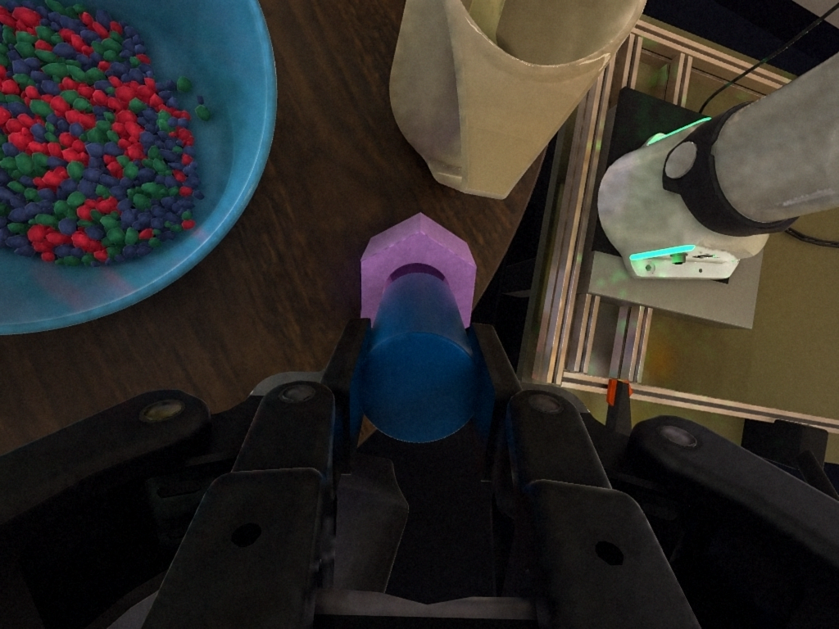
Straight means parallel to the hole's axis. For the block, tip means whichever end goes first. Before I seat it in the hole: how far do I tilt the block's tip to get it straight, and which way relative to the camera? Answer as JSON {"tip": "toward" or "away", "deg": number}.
{"tip": "toward", "deg": 6}

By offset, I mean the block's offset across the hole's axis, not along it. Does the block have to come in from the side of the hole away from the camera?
No

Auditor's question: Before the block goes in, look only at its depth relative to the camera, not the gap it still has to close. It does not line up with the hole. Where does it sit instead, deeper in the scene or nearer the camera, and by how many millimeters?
Nearer the camera, 4 mm
